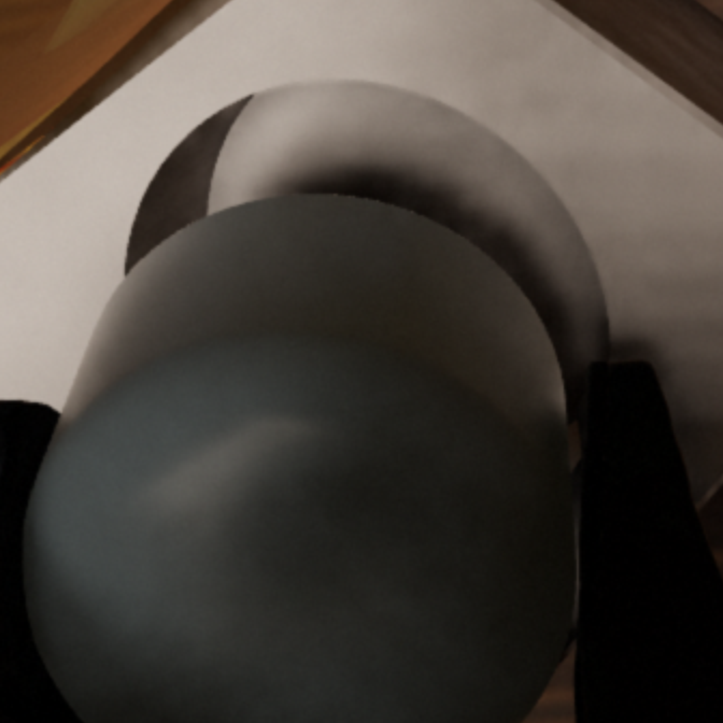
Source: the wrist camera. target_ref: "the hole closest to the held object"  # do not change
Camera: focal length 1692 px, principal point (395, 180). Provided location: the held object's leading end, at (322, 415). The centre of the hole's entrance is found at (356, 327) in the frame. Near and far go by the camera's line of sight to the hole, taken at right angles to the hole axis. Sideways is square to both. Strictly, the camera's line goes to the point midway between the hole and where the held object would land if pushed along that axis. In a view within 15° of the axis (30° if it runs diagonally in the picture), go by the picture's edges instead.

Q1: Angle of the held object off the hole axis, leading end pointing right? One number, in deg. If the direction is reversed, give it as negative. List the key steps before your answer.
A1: Leading end at (322, 415)
20 mm back along its center line: (296, 586)
If it were straight, that would be at (208, 558)
The difference has a component of 85.6 px right
At about 16.88 px/mm, that's 85.6 / 16.88 = 5.1 mm
Its tail end leans asin(5.1 / 20) = 15° that way, so its leading end points left
Answer: -15
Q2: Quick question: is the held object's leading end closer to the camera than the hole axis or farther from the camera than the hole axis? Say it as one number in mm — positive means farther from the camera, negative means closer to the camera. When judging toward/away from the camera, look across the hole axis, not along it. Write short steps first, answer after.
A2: Leading end at (322, 415), hole at (356, 327)
Gap along the axis ≈ 5.9 mm
Pushed straight in, it lands at (349, 381)
Its miss has a component of 46.3 px farther from the camera
Scale that way ≈ 11.9 px/mm
Offset = 46.3 / 11.9 = 3.9 mm
Answer: +3.9
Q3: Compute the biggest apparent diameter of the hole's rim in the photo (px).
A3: 512
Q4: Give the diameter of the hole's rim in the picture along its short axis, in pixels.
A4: 446
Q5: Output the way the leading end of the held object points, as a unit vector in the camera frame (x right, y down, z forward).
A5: [0.04, -0.38, 0.93]
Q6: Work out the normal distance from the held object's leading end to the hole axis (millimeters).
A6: 4.4
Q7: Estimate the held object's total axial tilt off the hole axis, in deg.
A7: 16
